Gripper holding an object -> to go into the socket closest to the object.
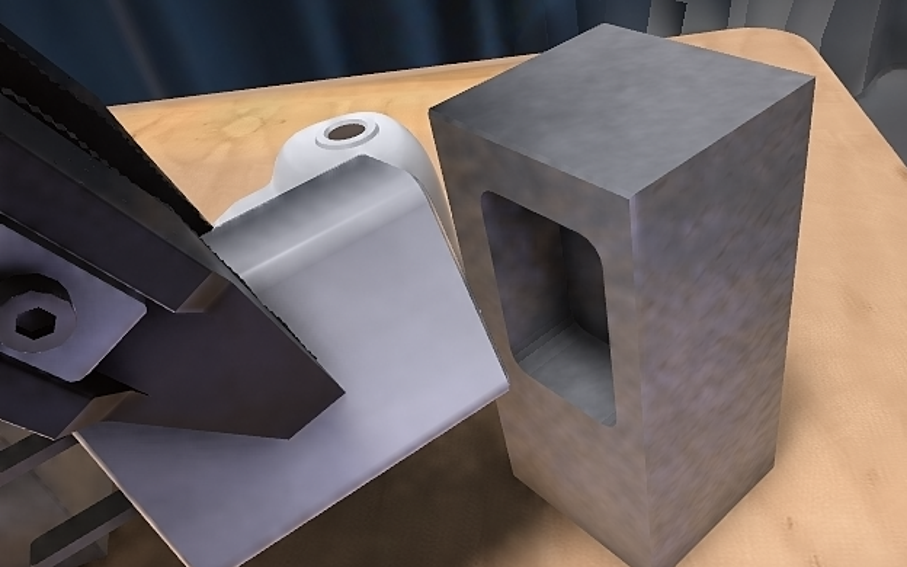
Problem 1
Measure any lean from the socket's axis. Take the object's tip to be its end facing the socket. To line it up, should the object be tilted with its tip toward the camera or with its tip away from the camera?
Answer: Tilt it 10° with its tip away from the camera.
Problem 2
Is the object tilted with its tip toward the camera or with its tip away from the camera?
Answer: It's tilted 10° with its tip toward the camera.
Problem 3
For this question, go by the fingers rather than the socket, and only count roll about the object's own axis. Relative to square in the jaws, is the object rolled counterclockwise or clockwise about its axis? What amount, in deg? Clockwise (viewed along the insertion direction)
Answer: 15° counterclockwise
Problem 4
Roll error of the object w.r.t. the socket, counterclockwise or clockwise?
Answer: Counterclockwise
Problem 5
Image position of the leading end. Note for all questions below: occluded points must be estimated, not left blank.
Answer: (440, 270)
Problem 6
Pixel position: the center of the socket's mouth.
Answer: (550, 314)
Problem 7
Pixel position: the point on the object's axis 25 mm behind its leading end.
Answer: (282, 362)
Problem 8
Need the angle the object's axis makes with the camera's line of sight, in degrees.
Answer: 76
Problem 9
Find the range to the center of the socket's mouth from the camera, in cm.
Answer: 12.3 cm
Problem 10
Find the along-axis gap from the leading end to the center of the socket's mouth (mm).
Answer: 12
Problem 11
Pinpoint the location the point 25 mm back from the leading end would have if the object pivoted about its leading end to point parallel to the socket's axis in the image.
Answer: (288, 364)
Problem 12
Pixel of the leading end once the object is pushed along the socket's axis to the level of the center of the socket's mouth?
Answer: (505, 231)
